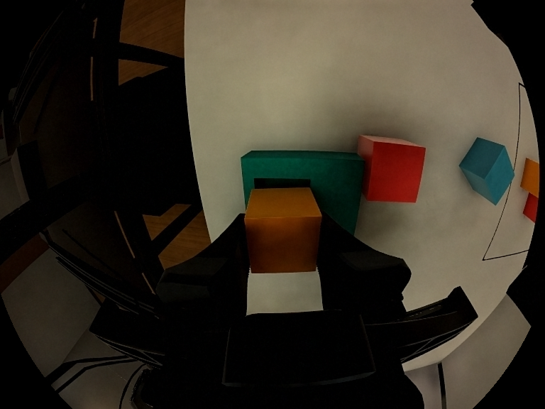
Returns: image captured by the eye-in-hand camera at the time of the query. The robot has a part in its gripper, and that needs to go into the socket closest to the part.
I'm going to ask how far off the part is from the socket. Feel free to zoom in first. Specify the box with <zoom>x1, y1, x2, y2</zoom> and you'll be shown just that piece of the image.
<zoom>220, 140, 340, 260</zoom>
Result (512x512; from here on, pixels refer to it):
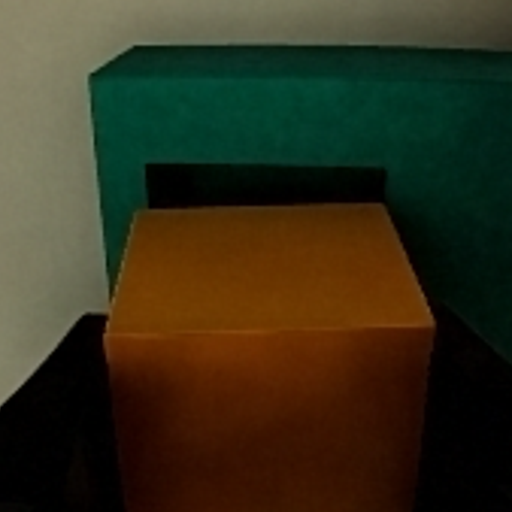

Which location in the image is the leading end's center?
(262, 313)

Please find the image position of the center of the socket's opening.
(266, 275)

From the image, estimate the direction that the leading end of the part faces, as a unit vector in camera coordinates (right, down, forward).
[0.01, -0.45, 0.90]

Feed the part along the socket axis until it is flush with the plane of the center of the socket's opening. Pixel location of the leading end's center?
(268, 294)

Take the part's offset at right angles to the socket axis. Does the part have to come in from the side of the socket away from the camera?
Yes

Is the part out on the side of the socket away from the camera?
Yes

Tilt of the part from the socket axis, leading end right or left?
left

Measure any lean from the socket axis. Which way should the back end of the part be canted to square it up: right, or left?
It should be canted left.

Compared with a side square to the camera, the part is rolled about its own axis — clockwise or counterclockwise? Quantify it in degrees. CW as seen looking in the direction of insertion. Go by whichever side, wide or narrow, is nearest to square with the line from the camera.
2° clockwise

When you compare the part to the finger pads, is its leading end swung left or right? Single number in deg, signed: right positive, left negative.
0
